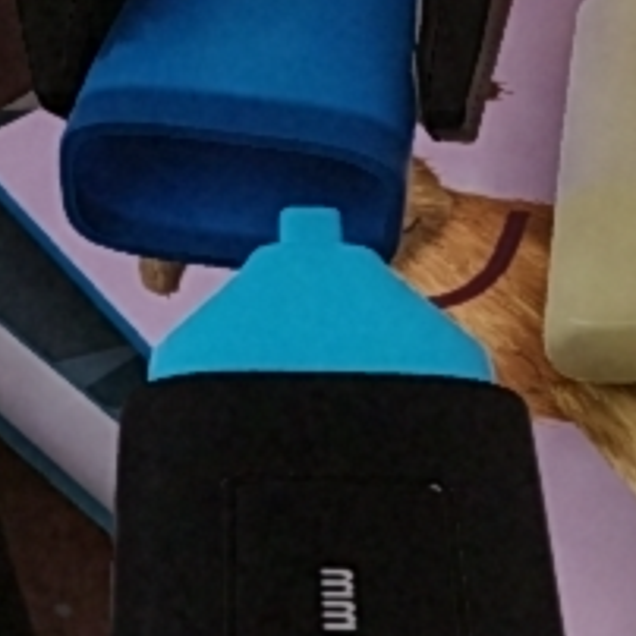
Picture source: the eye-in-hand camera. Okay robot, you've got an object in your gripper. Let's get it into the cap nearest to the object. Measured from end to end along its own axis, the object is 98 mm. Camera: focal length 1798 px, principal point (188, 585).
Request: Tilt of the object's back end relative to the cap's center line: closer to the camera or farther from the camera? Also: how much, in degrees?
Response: Closer, 5 deg
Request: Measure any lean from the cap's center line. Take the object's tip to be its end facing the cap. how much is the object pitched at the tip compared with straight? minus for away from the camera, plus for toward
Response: -5°
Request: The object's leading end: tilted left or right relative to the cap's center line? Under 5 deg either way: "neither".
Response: Left
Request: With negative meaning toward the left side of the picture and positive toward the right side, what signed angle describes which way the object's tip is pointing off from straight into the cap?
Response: -9°
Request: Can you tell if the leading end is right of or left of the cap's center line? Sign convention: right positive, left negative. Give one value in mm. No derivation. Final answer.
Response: 6
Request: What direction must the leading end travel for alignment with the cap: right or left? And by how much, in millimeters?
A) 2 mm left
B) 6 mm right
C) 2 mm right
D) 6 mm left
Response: D
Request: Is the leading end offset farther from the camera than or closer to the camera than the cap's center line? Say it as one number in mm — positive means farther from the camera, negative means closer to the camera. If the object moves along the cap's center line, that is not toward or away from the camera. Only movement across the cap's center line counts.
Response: -2
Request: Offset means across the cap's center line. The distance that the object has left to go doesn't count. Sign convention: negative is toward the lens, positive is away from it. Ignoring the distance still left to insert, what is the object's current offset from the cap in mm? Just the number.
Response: -2
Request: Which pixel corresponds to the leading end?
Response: (309, 213)
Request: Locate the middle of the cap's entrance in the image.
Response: (228, 202)
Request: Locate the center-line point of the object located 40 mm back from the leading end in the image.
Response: (331, 615)
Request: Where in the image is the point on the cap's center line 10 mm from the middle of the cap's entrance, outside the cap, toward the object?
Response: (205, 290)
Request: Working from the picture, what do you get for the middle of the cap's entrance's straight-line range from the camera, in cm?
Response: 14.2 cm
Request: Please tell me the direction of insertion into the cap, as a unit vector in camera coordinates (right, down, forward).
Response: [0.19, -0.78, 0.60]
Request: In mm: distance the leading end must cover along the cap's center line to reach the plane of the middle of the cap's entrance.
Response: 1 mm
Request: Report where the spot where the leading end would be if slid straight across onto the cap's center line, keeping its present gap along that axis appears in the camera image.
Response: (225, 212)
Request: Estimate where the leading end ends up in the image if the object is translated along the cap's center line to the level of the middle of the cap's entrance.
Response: (311, 203)
